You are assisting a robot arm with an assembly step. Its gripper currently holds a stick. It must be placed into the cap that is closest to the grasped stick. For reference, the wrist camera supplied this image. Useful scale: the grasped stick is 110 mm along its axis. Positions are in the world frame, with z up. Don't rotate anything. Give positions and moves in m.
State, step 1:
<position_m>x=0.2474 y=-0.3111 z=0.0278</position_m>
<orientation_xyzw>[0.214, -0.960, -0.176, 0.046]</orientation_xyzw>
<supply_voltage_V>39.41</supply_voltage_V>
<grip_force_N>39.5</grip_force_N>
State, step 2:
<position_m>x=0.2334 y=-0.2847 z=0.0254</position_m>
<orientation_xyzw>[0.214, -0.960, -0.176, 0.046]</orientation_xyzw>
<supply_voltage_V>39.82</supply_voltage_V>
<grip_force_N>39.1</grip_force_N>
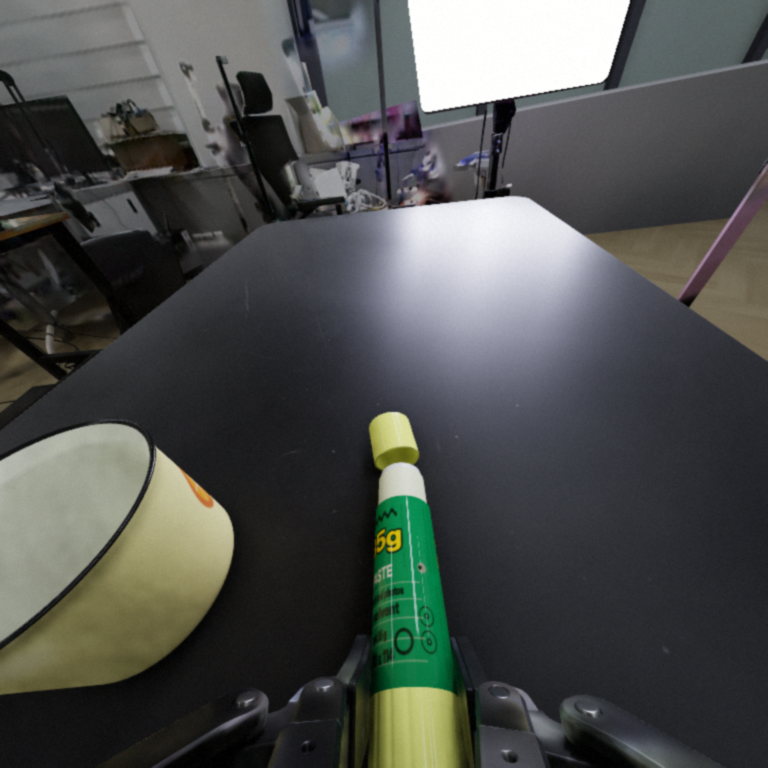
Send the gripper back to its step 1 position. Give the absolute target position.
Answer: x=0.2474 y=-0.3111 z=0.0278
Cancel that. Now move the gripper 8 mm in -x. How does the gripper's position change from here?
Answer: x=-0.0080 y=0.0000 z=0.0000
